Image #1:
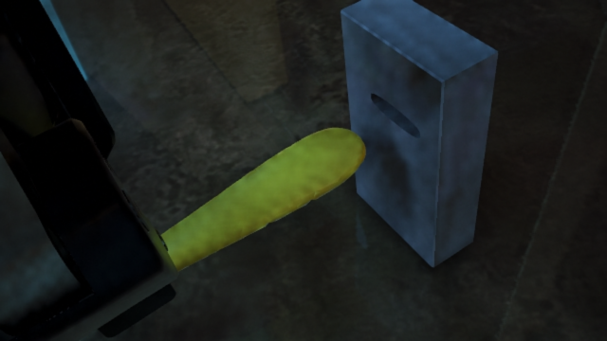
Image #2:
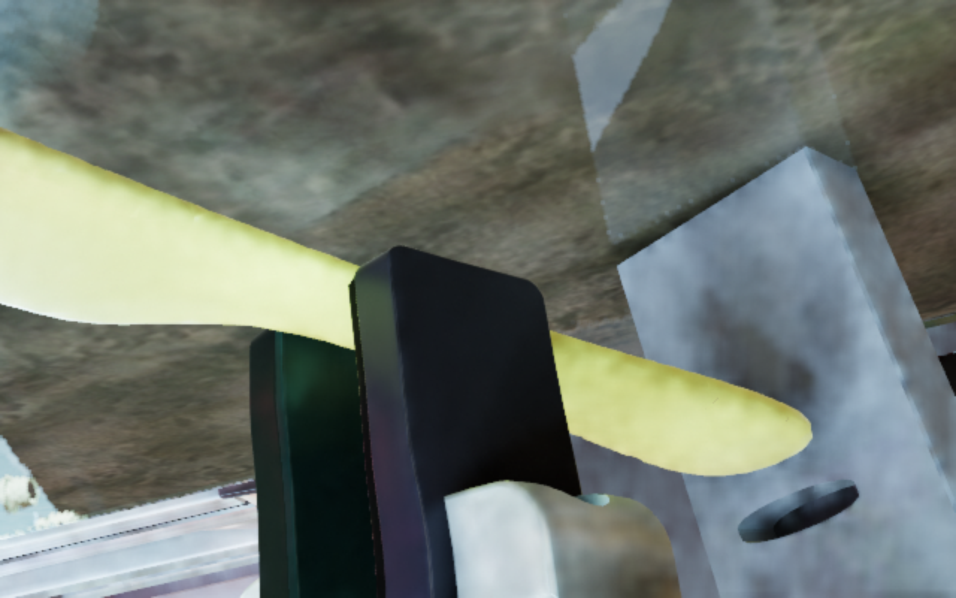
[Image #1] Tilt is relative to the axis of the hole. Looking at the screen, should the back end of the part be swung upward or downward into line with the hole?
upward

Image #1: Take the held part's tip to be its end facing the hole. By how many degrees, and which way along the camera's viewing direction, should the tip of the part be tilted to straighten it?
6° away from the camera

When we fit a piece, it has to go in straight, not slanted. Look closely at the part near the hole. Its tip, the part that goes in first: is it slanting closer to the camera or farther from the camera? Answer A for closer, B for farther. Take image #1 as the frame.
A

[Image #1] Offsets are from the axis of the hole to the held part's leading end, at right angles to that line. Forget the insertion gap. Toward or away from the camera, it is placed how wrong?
Too far away from the camera
